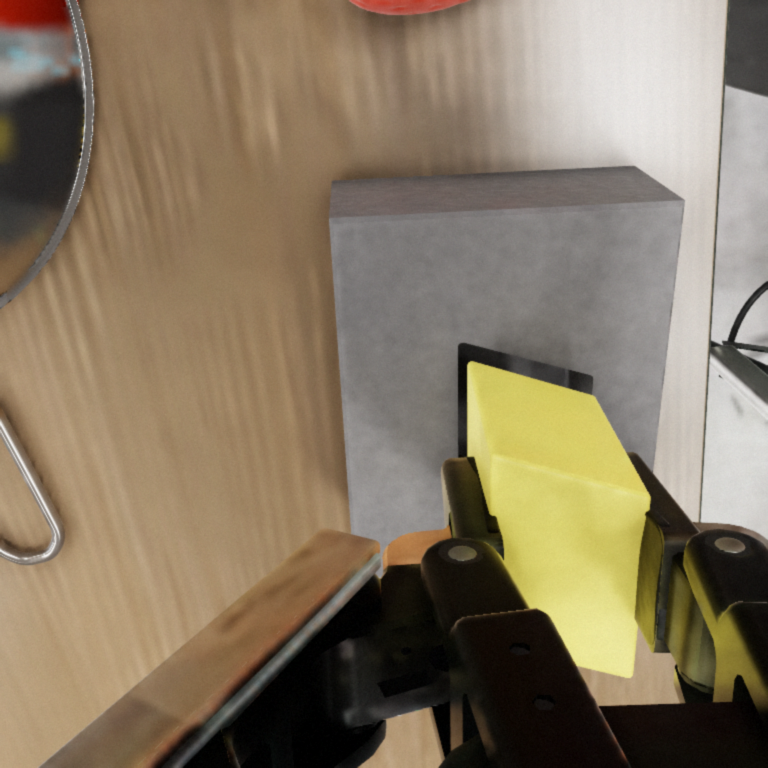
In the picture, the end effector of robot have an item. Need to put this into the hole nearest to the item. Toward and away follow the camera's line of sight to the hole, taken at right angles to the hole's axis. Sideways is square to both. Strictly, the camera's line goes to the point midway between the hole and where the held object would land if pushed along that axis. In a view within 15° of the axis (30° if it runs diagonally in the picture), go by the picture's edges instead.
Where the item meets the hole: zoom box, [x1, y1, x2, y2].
[280, 270, 720, 710]
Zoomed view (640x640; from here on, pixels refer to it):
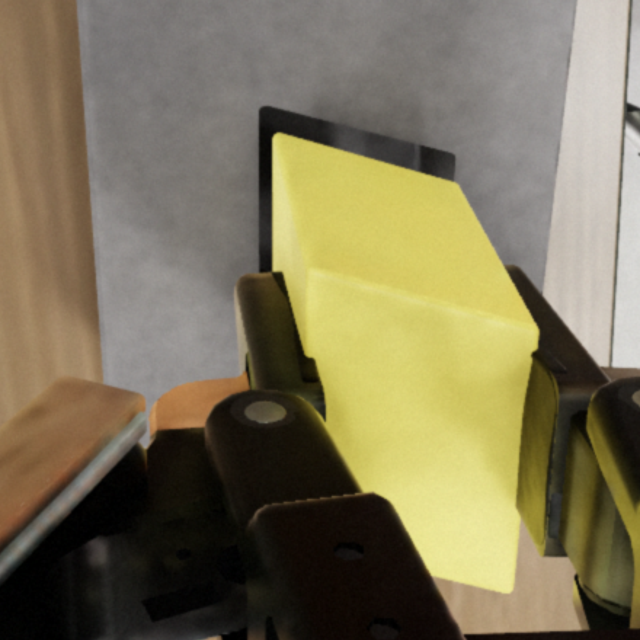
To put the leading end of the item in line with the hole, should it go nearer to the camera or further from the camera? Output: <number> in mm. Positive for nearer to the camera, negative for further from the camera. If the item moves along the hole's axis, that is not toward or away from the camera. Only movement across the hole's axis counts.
0
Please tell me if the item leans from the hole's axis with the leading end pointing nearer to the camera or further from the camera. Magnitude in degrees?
2.9° further
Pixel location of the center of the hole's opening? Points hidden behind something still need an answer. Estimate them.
[354, 251]
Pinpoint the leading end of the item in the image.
[362, 277]
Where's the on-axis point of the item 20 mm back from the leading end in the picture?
[386, 350]
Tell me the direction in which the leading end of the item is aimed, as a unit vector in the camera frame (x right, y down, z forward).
[0.00, -0.40, 0.91]
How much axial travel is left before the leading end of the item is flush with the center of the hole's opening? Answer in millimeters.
8 mm
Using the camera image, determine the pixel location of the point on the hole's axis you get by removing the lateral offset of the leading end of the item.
[364, 279]
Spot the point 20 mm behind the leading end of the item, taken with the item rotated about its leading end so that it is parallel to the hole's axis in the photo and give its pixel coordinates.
[391, 355]
